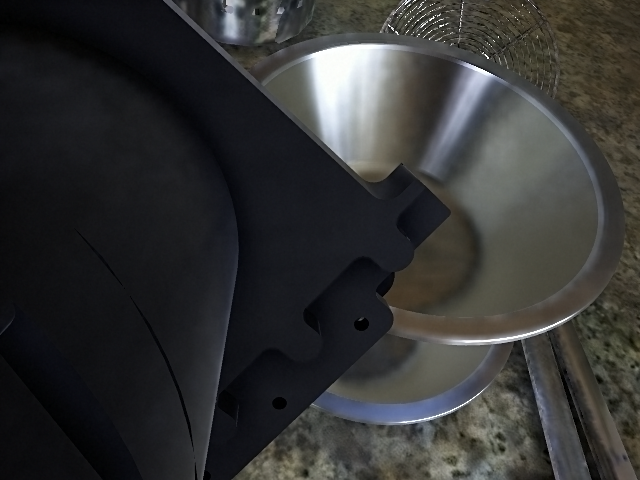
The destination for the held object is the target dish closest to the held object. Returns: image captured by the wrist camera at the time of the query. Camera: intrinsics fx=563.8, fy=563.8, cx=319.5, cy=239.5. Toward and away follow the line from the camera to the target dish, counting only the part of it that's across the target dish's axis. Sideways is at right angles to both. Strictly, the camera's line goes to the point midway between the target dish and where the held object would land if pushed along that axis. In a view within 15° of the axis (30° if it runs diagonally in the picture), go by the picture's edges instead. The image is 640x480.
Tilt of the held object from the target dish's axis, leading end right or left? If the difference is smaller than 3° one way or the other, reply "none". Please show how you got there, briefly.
Leading end at (387, 239)
30 mm back along its center line: (407, 189)
If it were straight, that would be at (409, 190)
The difference has a component of 2.3 px left
At about 2.76 px/mm, that's 2.3 / 2.76 = 0.8 mm
Its top leans asin(0.8 / 30) = 2° that way, so its leading end points right
Answer: none
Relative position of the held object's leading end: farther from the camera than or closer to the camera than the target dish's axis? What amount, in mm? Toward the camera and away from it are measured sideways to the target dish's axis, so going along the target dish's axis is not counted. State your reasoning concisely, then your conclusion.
Leading end at (387, 239), target dish at (371, 269)
Gap along the axis ≈ 32.2 mm
Pushed straight in, it lands at (368, 281)
Its miss has a component of 11.4 px closer to the camera
Scale that way ≈ 1.77 px/mm
Offset = 11.4 / 1.77 = 6.4 mm
Answer: closer, 6.4 mm
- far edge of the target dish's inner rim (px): (411, 182)
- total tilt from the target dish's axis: 2°
